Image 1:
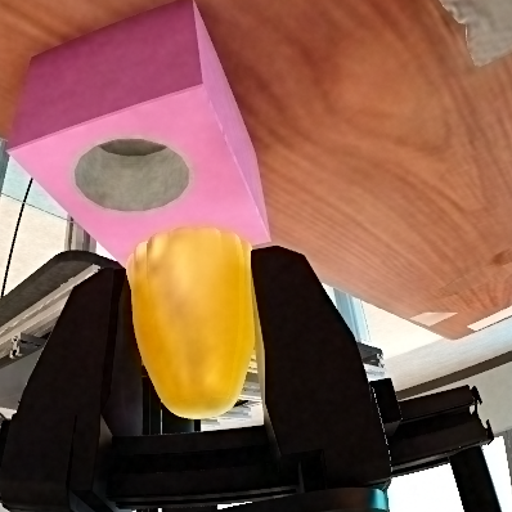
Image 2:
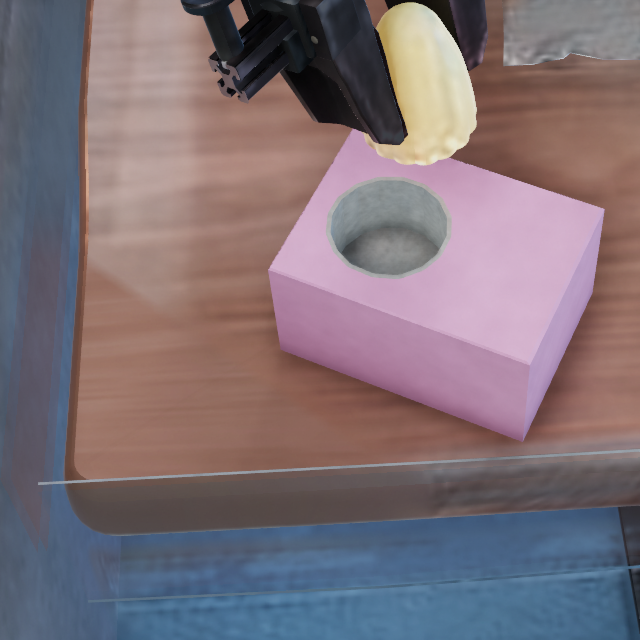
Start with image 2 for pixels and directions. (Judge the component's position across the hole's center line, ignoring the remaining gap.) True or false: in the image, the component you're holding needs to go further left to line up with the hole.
True
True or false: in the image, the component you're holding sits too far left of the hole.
False
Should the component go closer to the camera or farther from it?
Closer
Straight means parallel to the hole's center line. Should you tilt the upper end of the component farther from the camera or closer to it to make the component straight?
closer
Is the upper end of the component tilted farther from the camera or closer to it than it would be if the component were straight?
farther
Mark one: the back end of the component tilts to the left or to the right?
left
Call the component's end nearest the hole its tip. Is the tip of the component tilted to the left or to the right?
The tip is tilted to the right.
